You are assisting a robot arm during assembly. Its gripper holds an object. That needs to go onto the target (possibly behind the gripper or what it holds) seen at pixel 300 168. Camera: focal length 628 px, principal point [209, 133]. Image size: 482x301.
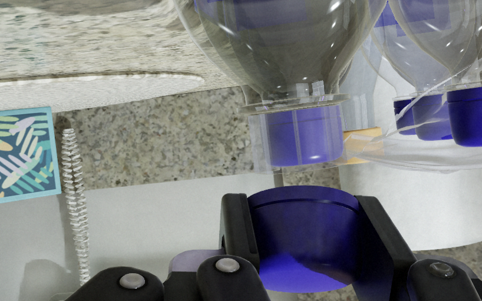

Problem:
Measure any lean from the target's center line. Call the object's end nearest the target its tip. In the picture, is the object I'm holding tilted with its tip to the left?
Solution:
No
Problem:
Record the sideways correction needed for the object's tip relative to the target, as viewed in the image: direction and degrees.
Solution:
Left, 4.1°
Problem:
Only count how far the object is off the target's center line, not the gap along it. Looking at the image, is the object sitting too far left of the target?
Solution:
Yes
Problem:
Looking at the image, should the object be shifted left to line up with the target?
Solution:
No
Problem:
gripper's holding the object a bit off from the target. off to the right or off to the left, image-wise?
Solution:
to the left
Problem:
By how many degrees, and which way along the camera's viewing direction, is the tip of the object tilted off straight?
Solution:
27.9° away from the camera
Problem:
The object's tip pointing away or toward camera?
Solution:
away
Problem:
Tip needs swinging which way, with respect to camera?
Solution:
Toward the camera.
